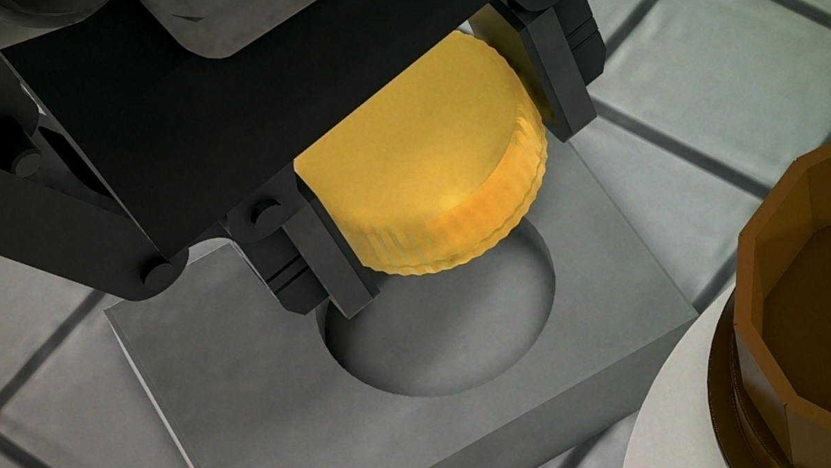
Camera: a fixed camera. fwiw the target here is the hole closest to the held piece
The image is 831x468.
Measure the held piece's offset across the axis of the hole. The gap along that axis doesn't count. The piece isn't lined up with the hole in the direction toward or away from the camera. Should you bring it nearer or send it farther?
Nearer
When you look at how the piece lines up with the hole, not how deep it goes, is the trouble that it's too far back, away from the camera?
Yes
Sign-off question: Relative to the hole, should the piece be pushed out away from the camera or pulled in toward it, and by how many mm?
In toward the camera, 2.0 mm
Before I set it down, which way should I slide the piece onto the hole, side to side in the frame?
Left
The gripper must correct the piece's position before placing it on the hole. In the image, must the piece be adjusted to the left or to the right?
To the left
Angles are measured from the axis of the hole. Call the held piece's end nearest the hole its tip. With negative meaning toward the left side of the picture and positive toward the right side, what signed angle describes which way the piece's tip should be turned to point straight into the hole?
-9°
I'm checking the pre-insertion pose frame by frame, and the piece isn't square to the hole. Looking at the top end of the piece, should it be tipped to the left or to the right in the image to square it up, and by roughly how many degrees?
To the right, about 9°
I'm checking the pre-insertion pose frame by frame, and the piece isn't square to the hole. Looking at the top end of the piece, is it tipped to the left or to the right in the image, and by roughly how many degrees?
To the left, about 9°
